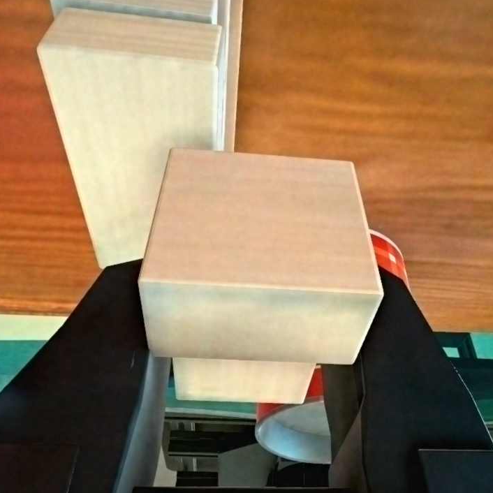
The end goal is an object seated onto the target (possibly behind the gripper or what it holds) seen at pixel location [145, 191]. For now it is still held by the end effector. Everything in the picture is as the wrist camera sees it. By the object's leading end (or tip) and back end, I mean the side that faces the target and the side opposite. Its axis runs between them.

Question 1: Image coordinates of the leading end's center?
[250, 274]

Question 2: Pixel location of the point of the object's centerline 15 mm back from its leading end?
[248, 336]

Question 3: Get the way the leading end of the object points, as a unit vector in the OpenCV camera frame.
[-0.02, -0.72, 0.70]

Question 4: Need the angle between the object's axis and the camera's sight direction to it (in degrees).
49

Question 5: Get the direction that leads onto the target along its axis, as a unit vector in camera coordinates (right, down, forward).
[-0.01, -0.78, 0.63]

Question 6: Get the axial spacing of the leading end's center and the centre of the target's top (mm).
16.2

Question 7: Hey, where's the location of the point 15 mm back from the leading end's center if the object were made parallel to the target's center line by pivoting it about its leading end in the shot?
[248, 340]

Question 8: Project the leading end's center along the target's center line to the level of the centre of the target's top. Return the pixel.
[252, 217]

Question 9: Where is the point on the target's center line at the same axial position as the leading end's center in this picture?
[131, 249]

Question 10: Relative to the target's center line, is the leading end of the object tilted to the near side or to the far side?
far side

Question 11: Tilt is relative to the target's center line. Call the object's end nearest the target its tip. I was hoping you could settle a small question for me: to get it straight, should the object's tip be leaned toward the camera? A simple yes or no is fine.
Yes

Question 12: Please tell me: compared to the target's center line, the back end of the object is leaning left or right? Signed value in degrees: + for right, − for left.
0

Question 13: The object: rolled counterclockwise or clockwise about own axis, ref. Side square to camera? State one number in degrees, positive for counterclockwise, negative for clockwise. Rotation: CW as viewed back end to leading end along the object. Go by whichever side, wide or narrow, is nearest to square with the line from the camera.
-3

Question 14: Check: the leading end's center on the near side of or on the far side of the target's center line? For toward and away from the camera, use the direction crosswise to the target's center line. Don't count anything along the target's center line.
far side

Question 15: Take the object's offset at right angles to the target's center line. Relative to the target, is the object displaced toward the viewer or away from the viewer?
Away from the viewer

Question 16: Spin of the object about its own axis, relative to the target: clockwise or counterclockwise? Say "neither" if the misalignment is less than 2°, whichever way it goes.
neither

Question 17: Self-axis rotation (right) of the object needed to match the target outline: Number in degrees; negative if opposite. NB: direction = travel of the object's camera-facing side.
1

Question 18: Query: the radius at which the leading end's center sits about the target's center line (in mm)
24.0
